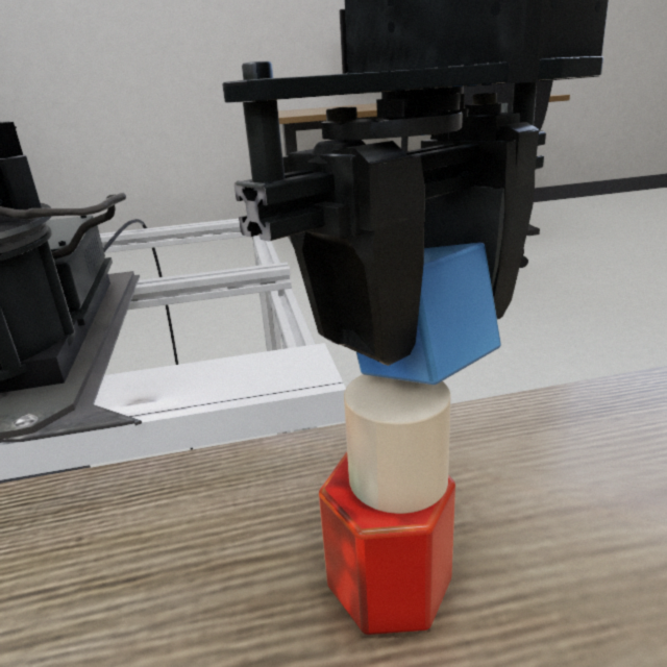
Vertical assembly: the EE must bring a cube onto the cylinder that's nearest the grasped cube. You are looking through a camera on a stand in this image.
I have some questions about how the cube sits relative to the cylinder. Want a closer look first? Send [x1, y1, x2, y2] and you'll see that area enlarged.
[240, 210, 550, 520]
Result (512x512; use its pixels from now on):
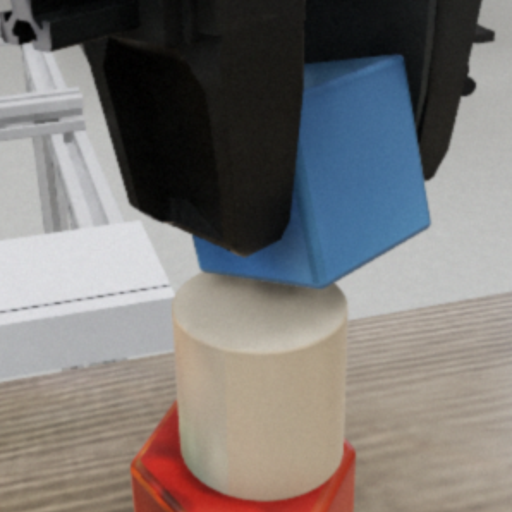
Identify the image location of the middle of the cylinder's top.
[258, 300]
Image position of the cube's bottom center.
[314, 250]
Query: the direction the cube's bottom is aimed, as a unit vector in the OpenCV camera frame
[0.23, 0.95, 0.23]
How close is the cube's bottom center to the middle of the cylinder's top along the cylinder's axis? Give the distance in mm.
4.3 mm
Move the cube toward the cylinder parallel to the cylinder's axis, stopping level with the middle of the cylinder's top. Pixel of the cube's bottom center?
[313, 272]
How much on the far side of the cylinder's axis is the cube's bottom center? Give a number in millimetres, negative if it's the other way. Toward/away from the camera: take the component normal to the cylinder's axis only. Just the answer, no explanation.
+9.6
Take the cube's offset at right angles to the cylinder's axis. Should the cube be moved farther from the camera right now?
No
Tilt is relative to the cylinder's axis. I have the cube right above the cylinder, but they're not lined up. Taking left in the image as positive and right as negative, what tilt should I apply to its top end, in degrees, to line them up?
-11°
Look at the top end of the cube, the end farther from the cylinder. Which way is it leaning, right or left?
Left
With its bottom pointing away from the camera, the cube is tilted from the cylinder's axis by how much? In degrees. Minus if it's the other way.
-10
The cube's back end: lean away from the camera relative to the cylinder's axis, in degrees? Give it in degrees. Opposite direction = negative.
+10
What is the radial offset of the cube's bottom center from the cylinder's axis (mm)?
13.3
